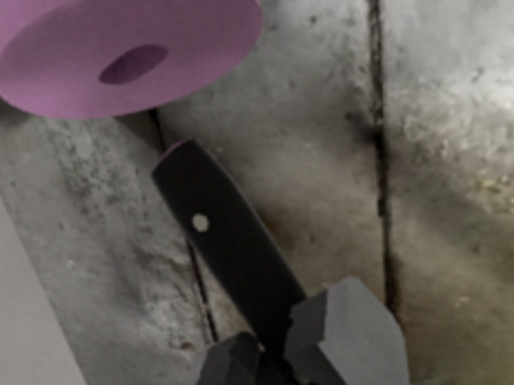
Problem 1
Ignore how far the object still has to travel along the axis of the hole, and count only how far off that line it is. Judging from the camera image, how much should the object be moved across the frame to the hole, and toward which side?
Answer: 4 mm toward the left

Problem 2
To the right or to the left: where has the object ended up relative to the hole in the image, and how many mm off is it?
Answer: To the right, 4 mm

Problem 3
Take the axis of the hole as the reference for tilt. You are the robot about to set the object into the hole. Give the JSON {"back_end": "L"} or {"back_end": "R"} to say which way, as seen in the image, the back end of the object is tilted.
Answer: {"back_end": "R"}
